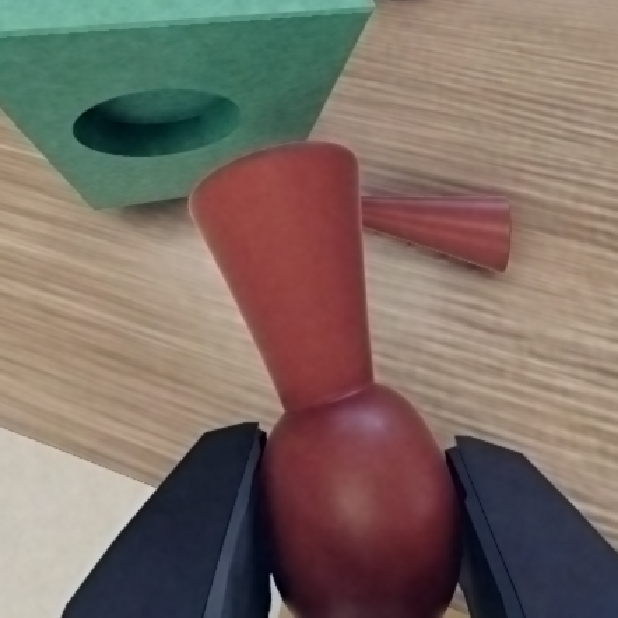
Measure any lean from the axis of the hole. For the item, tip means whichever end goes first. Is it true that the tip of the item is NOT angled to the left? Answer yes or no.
no

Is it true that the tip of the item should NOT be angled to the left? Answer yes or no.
yes

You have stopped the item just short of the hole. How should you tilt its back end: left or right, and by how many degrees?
Left, 4°

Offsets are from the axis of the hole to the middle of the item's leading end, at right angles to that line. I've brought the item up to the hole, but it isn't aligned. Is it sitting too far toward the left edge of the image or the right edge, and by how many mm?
The right edge, 24 mm

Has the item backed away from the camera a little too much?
No

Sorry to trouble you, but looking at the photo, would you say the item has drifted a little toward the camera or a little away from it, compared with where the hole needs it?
toward

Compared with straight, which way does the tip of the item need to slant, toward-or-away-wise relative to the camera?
Toward the camera

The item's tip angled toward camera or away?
away
